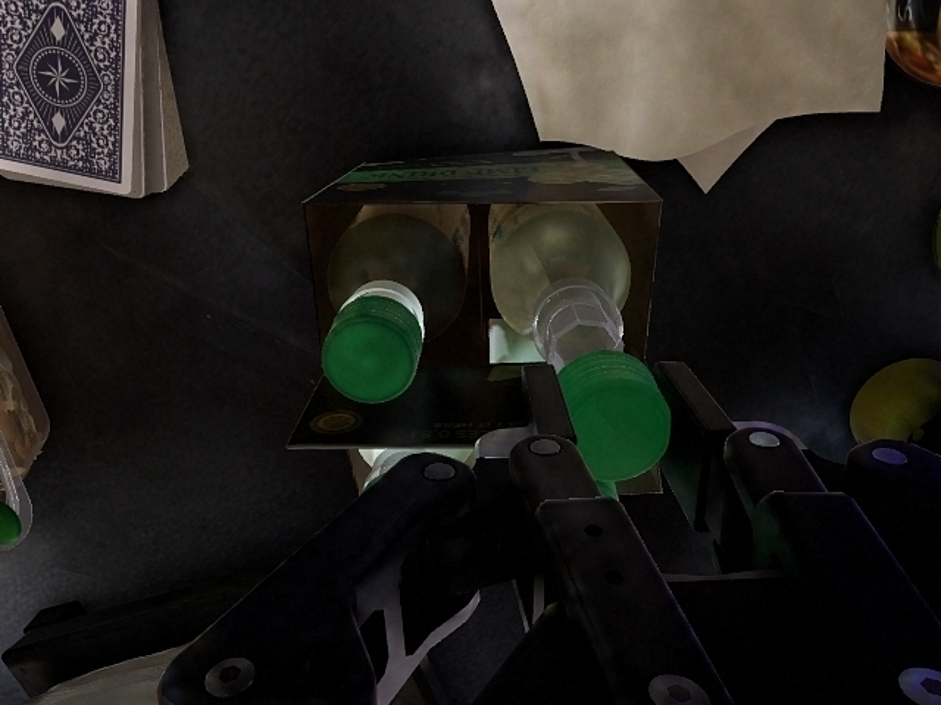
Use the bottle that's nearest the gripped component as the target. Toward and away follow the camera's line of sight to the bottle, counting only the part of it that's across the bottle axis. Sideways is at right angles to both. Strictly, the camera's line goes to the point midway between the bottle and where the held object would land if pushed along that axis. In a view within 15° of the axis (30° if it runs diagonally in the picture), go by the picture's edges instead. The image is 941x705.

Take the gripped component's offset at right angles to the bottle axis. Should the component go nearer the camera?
Yes
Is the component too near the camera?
No
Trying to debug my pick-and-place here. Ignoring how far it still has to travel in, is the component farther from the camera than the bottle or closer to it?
Farther
